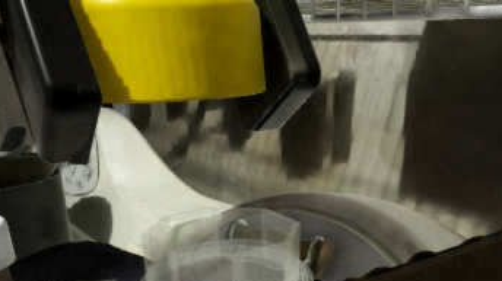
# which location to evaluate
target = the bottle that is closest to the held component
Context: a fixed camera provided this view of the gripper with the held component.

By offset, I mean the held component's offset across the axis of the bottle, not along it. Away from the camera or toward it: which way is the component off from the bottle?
away
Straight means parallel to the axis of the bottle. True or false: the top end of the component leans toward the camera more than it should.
False
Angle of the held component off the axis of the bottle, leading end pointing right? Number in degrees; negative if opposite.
+2
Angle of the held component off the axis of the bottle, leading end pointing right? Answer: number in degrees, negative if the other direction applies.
+2
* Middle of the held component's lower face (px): [167, 96]
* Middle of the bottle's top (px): [223, 228]
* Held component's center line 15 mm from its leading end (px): [156, 5]
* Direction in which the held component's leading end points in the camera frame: [0.04, 0.93, 0.35]
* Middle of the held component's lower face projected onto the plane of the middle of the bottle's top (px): [178, 222]
